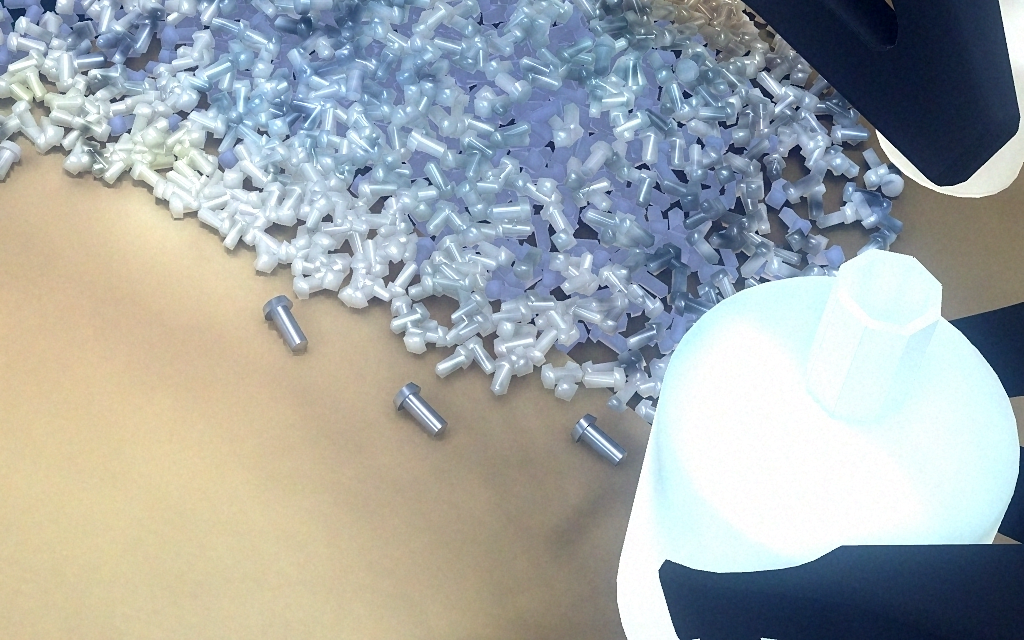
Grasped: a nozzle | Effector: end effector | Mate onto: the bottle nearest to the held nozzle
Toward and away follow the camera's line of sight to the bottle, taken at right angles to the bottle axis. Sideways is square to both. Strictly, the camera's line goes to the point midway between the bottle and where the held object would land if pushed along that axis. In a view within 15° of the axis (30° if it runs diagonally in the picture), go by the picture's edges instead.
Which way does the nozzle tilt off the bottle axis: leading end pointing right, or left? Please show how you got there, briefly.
Leading end at (948, 141)
20 mm back along its center line: (1011, 11)
If it were straight, that would be at (995, 15)
The difference has a component of 13.5 px right
At about 9.5 px/mm, that's 13.5 / 9.5 = 1.4 mm
Its rear end leans asin(1.4 / 20) = 4° that way, so its leading end points left
Answer: Left

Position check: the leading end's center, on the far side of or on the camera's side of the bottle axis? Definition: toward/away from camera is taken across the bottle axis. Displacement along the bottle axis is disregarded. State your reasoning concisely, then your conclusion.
Leading end at (948, 141), bottle at (890, 291)
Gap along the axis ≈ 21.5 mm
Pushed straight on, it lands at (902, 262)
Its miss has a component of 31.5 px away from the camera
Scale that way ≈ 6.35 px/mm
Offset = 31.5 / 6.35 = 5.0 mm
Answer: Far side

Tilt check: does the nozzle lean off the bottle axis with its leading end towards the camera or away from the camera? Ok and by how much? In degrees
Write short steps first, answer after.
Leading end at (948, 141)
20 mm back along its center line: (1011, 11)
If it were straight, that would be at (995, 15)
The difference has a component of 10.0 px away from the camera
At about 6.41 px/mm, that's 10.0 / 6.41 = 1.6 mm
Its rear end leans asin(1.6 / 20) = 5° that way, so its leading end points towards the camera
Answer: 5° towards

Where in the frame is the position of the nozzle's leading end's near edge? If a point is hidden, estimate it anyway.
(930, 189)

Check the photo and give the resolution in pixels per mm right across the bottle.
8.6

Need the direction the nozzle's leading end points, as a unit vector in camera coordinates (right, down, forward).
[-0.22, 0.64, 0.74]

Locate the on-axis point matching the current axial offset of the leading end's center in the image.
(935, 170)
